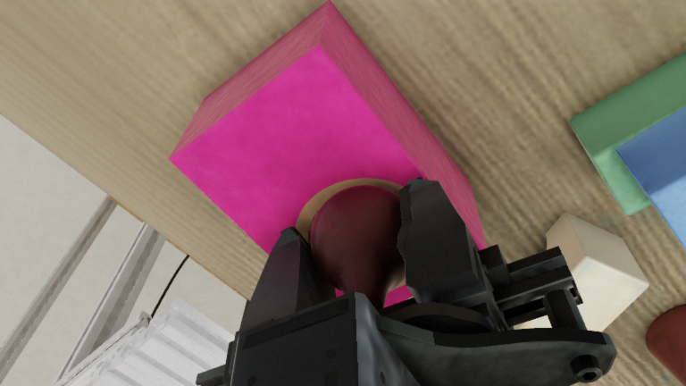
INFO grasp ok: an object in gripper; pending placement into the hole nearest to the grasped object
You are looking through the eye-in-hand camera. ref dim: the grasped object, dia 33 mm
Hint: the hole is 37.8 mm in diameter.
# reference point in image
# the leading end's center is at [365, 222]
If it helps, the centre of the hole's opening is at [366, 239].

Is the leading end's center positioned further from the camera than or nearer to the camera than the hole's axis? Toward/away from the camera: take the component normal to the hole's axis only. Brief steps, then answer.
Leading end at [365, 222], hole at [366, 239]
Gap along the axis ≈ 2.9 mm
Pushed straight in, it lands at [365, 217]
Its miss has a component of 22.0 px nearer to the camera
Scale that way ≈ 2.52 px/mm
Offset = 22.0 / 2.52 = 8.7 mm
So: nearer
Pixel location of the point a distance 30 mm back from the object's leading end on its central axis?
[365, 286]
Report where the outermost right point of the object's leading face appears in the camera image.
[412, 223]
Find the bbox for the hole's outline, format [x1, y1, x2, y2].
[308, 190, 424, 283]
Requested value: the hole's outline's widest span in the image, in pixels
116 px
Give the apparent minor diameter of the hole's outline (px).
93 px
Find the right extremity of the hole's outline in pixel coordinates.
[424, 240]
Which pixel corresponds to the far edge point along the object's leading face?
[364, 260]
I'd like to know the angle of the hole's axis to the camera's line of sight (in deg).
37 degrees
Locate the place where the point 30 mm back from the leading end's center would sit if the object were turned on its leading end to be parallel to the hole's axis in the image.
[364, 287]
